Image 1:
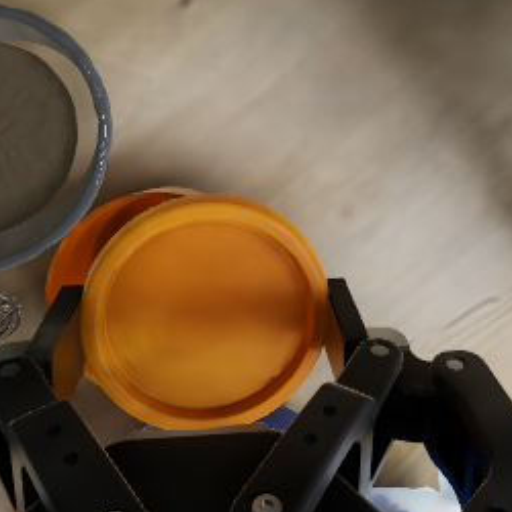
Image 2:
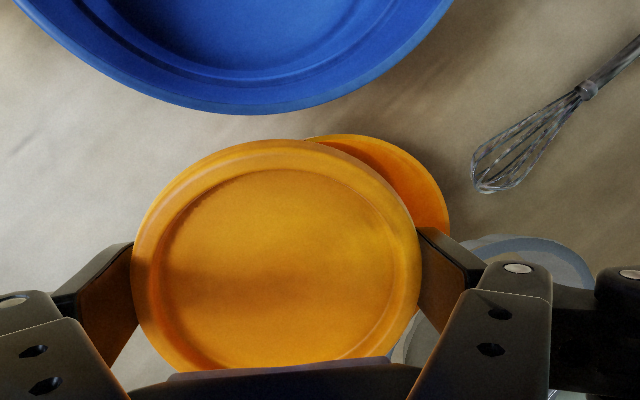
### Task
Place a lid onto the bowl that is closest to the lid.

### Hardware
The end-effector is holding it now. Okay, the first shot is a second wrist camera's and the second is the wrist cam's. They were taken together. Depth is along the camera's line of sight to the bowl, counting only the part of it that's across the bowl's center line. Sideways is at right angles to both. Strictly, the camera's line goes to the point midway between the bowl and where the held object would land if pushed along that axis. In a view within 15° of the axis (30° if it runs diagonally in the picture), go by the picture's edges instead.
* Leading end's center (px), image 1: (208, 311)
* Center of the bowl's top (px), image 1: (158, 299)
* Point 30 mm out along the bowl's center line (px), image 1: (135, 343)
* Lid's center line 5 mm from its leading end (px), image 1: (208, 318)
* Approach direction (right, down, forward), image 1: [-0.04, -0.12, 0.99]
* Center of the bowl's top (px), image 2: (336, 254)
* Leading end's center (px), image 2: (280, 277)
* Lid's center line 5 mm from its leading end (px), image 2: (280, 286)
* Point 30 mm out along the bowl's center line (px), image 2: (365, 307)
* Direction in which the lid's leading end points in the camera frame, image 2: [-0.10, -0.33, 0.94]
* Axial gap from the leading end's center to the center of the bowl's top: 0.0099 m
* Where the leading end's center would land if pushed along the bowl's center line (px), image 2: (276, 261)
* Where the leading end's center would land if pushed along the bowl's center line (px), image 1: (212, 298)
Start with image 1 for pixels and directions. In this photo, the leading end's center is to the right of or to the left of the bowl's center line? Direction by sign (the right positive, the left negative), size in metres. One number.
0.0170
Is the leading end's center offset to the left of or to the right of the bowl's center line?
Right
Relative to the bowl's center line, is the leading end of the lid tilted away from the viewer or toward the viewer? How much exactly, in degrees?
3 deg away
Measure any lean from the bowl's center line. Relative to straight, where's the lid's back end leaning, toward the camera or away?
It's leaning toward the camera.
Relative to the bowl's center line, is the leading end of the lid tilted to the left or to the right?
Left
